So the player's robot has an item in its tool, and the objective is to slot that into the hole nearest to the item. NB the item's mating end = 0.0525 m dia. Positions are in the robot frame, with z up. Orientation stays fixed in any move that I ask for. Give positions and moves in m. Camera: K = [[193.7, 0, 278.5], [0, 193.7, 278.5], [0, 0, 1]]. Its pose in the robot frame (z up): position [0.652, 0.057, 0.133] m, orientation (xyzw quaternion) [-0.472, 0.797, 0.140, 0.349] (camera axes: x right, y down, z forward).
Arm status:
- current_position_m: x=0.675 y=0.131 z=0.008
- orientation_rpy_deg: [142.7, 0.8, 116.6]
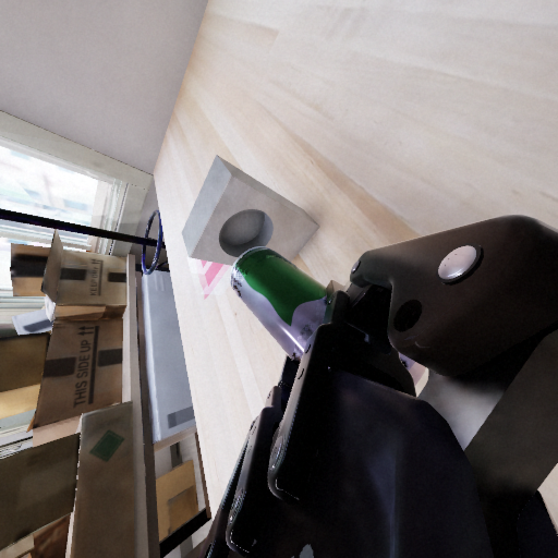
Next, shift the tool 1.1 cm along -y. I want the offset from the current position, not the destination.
x=0.000 y=-0.011 z=0.000
